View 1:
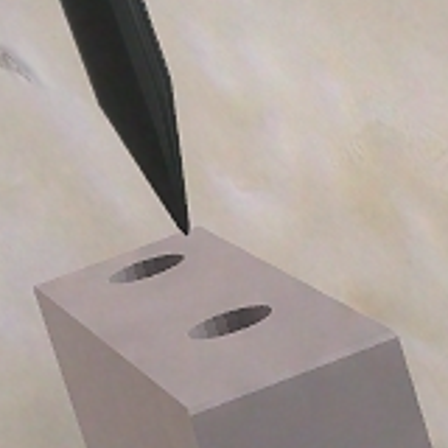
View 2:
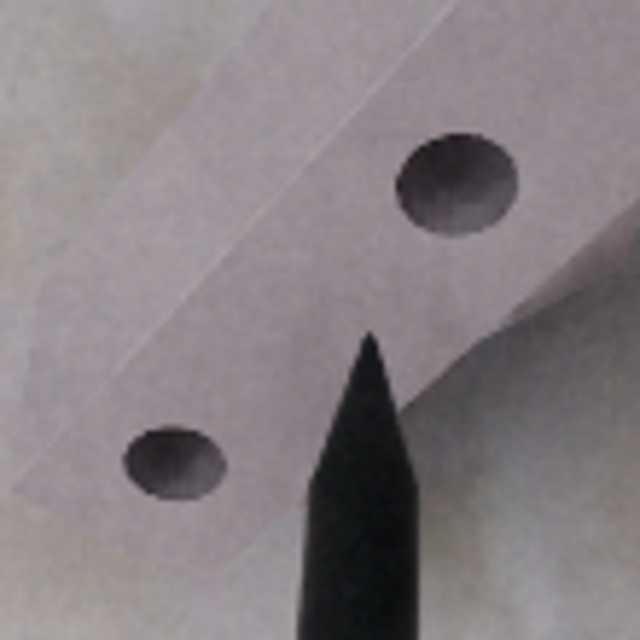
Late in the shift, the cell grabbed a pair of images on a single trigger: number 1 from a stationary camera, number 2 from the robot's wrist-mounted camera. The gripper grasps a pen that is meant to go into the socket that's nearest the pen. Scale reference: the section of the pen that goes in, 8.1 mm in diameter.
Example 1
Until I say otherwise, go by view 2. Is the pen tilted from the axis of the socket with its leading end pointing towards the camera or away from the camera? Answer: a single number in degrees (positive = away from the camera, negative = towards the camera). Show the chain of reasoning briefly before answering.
If it were straight, the pen would be seen about 41° from end-on
It's seen about 45° from end-on
Its rear end leans 45 - 41 = 4° away from the camera, so its leading end points towards the camera
So: -4
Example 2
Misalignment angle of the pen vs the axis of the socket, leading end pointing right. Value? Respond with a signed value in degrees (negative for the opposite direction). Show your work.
Leading end at (370, 332)
20 mm back along its center line: (361, 545)
If it were straight, that would be at (369, 531)
The difference has a component of 8.6 px left
At about 14.74 px/mm, that's 8.6 / 14.74 = 0.6 mm
Its rear end leans asin(0.6 / 20) = 2° that way, so its leading end points right
So: +2
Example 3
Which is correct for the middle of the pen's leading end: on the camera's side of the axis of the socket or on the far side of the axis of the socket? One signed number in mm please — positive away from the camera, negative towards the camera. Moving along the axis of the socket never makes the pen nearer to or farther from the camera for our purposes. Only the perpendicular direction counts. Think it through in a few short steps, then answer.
View 2: leading end at (370, 332), socket at (457, 186)
View 1: leading end at (187, 236), socket at (229, 322)
Let g be the gap along the axis, d the offset away from view 2's camera, and s the offset to the right in view 2
s ≈ -6.6 mm
In view 2 it looks 9.9 mm out along the axis: 0.6 g + 0.8 d + 0.03 s = 9.9
In view 1 it looks 9.8 mm out along the axis: 0.97 g + 0.15 d - 0.19 s = 9.8
Solving: g = 7.8 mm, d = 6.8 mm
So: +6.8
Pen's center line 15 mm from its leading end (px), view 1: (138, 100)
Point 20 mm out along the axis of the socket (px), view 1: (169, 136)
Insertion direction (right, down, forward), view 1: [0.29, 0.93, 0.21]
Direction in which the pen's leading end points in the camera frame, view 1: [0.33, 0.93, 0.15]
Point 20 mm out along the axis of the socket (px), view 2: (464, 373)
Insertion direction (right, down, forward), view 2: [0.04, -0.81, 0.59]
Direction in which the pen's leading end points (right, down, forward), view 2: [0.06, -0.85, 0.53]
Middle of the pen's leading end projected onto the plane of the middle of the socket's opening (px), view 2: (370, 264)
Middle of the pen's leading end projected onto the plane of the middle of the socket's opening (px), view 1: (210, 305)
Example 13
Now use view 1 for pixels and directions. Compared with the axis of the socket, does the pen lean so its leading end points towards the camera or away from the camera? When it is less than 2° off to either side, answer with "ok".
Towards
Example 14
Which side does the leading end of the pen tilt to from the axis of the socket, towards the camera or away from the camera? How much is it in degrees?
4° towards
